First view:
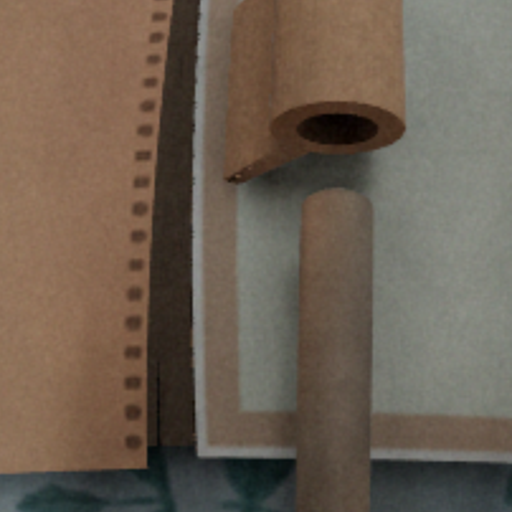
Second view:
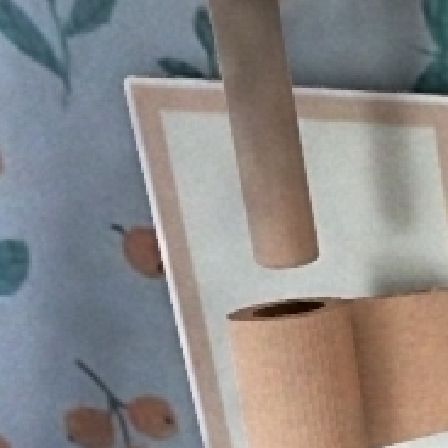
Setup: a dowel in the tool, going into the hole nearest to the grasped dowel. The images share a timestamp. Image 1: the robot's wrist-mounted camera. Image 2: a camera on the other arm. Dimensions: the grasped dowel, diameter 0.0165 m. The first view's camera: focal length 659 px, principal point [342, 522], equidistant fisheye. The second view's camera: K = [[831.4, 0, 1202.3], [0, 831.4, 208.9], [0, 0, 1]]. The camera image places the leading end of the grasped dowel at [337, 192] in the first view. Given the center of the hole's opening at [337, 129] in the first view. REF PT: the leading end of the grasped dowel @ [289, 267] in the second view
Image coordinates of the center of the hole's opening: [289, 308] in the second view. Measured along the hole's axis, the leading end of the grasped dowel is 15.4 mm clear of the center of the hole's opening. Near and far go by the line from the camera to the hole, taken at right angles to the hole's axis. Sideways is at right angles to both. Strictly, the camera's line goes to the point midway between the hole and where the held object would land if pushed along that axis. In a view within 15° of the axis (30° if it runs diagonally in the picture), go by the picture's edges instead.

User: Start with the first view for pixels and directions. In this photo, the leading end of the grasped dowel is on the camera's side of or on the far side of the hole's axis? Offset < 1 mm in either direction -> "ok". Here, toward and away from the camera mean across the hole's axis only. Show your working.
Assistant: The first view: leading end at [337, 192], hole at [337, 129]
The second view: leading end at [289, 267], hole at [289, 308]
Let g be the gap along the axis, d the offset away from the first view's camera, and s the offset to the right in the first view
s ≈ 0.1 mm
In the first view it looks 14.8 mm out along the axis: 0.91 g + 0.41 d = 14.8
In the second view it looks 1.5 mm across the axis (right is positive): 0.75 d - 0.66 s = 1.5
Solving: g = 15.3 mm, d = 2.1 mm
Final answer: far side
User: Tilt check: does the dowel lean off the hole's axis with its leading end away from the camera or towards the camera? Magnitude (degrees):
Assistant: away, 2°
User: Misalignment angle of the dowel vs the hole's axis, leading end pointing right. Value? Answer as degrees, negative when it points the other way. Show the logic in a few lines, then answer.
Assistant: Leading end at [337, 192]
50 mm back along its center line: [333, 407]
If it were straight, that would be at [337, 407]
The difference has a component of 3.1 px left
At about 4.5 px/mm, that's 3.1 / 4.5 = 0.7 mm
Its rear end leans asin(0.7 / 50) = 1° that way, so its leading end points right
Final answer: 1
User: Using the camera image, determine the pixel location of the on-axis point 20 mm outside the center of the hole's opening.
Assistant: [337, 208]
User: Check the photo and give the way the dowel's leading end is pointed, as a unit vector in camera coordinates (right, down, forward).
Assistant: [0.02, -0.99, -0.14]
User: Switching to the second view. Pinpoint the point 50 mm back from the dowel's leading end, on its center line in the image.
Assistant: [266, 134]
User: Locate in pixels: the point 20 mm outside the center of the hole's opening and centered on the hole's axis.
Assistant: [281, 256]
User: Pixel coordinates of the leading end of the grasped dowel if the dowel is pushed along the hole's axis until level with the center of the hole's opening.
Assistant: [295, 307]
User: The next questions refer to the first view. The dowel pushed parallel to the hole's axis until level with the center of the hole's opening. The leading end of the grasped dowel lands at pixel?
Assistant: [338, 133]
